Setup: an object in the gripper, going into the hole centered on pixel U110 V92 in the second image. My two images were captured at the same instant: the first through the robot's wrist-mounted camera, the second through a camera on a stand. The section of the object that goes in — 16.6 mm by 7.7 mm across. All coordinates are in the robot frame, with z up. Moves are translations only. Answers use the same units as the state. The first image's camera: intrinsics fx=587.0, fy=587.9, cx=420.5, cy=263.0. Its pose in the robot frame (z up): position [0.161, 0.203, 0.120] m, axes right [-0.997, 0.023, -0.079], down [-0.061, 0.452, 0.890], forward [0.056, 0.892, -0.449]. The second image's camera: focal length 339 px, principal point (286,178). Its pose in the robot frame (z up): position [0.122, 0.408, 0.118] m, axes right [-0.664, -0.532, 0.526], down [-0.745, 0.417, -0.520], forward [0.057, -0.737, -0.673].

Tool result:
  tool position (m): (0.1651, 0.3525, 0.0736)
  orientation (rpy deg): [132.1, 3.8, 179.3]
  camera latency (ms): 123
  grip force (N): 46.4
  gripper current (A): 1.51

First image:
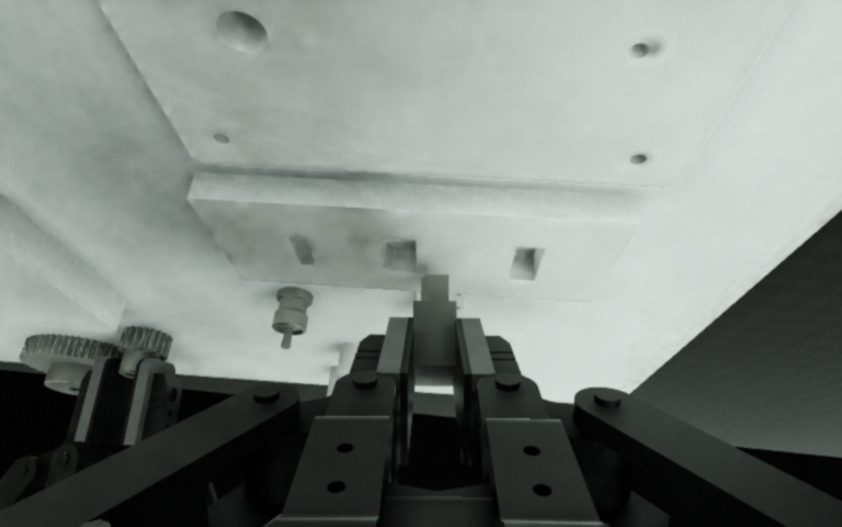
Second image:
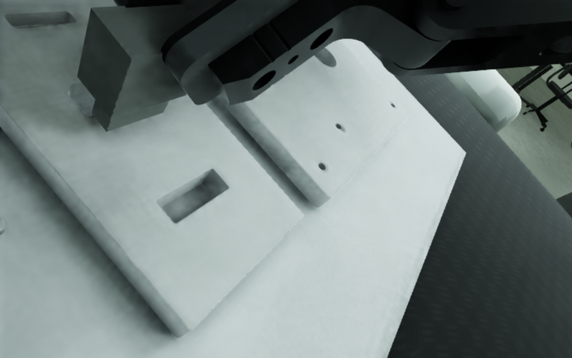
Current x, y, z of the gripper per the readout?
(0.1651, 0.3525, 0.0736)
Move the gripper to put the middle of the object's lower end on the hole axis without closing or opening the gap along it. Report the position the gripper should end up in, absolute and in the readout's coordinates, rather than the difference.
(0.1763, 0.3482, 0.0736)
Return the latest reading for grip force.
46.4 N
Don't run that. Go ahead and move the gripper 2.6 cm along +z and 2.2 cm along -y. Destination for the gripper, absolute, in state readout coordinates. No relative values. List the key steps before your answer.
Now at (0.1651, 0.3525, 0.0736)
Move by (0.0000, -0.0220, 0.0260)
x: 0.1651 + 0.0000 = 0.1651
y: 0.3525 - 0.0220 = 0.3305
z: 0.0736 + 0.0260 = 0.0996
Answer: (0.1651, 0.3305, 0.0996)
